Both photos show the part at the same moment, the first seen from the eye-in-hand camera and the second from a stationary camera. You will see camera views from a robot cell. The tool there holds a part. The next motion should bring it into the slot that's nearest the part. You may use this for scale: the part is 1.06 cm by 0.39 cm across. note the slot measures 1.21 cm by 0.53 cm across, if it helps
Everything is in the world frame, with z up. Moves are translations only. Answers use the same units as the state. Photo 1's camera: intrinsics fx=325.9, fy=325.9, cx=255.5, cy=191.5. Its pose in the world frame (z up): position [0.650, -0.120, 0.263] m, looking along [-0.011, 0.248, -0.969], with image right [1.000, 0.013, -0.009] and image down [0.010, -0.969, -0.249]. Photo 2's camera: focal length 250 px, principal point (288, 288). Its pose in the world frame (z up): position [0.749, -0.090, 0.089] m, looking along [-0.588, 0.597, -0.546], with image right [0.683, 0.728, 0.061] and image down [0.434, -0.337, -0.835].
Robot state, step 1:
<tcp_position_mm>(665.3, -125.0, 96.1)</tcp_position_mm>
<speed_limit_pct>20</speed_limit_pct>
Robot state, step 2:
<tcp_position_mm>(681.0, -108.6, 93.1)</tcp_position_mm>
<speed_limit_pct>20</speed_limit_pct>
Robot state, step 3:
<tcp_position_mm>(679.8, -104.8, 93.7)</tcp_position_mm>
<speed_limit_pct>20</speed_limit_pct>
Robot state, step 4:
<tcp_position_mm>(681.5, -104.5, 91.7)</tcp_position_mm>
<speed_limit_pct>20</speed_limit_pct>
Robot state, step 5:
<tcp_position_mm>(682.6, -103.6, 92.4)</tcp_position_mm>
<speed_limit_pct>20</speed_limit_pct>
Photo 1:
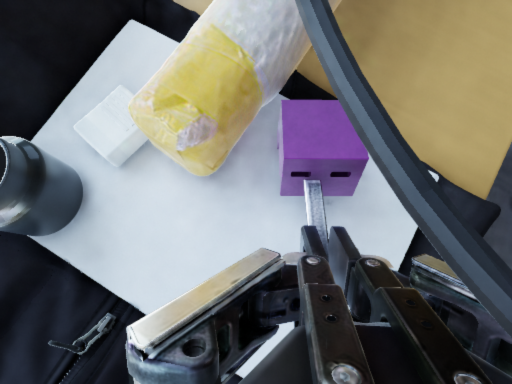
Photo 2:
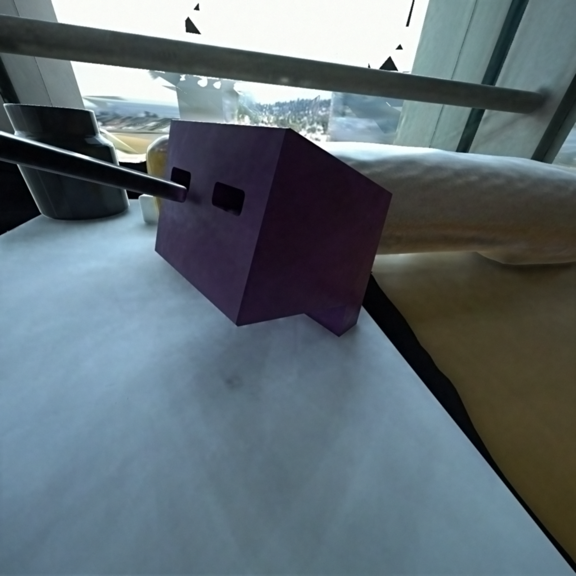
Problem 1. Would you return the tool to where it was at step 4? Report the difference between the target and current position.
(-1.1, -0.9, -0.7)
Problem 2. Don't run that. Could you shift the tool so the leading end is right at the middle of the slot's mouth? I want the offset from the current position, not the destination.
(-6.9, 3.6, 1.6)
